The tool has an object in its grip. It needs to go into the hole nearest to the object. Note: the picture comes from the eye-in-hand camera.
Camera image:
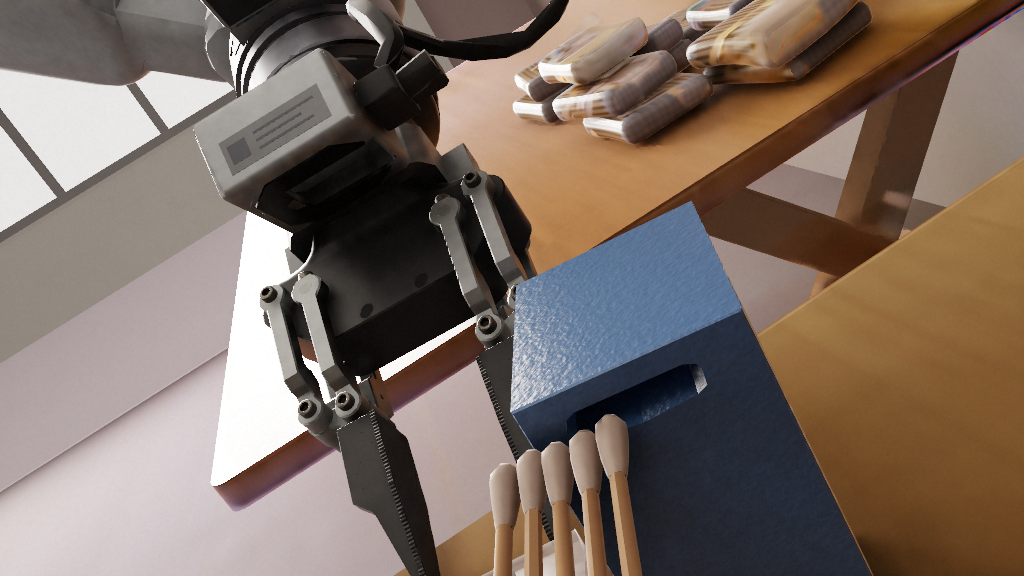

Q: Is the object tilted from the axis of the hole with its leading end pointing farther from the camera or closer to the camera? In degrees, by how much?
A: 0°
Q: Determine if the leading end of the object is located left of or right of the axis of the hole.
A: Left
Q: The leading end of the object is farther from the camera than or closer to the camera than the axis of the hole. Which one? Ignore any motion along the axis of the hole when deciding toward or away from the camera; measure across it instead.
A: Farther
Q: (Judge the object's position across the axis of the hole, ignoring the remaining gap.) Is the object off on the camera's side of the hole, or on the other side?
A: the other side
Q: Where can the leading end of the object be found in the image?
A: (559, 444)
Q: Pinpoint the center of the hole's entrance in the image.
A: (636, 405)
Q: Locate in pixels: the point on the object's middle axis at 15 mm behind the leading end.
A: (563, 510)
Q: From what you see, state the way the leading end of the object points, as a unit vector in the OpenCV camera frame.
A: [0.02, -0.41, 0.91]
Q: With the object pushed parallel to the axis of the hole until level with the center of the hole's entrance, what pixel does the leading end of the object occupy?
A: (559, 432)
